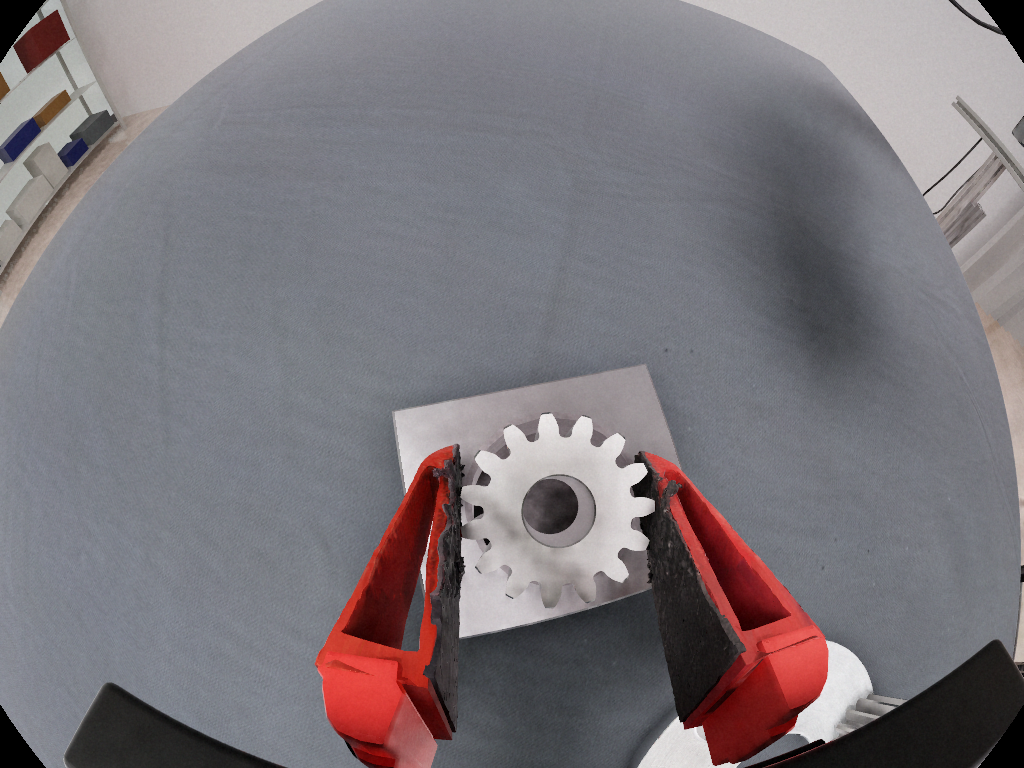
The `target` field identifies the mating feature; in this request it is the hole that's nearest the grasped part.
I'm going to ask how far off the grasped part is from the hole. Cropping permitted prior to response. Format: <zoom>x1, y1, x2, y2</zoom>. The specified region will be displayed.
<zoom>370, 350, 740, 720</zoom>
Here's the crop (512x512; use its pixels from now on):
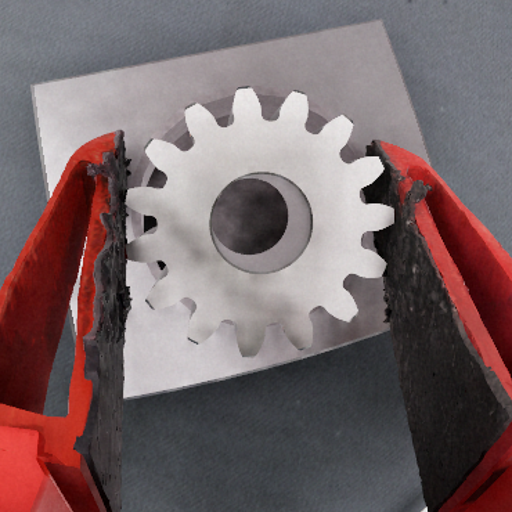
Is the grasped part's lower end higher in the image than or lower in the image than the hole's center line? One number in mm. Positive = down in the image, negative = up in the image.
3.4
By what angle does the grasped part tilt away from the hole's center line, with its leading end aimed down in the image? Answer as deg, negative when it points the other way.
-9.2
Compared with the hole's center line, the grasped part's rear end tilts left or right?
Left
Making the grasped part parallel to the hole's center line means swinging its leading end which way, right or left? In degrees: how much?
4.6° left
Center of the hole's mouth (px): (257, 202)
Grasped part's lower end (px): (249, 216)
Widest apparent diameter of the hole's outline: 227 px
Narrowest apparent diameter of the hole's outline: 222 px
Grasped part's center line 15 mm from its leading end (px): (256, 220)
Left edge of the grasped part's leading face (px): (139, 215)
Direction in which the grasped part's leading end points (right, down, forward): [0.02, 0.25, 0.97]
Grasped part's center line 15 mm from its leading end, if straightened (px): (262, 205)
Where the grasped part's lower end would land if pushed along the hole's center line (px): (246, 219)
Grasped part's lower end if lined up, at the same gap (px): (260, 199)
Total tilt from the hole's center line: 10.3°
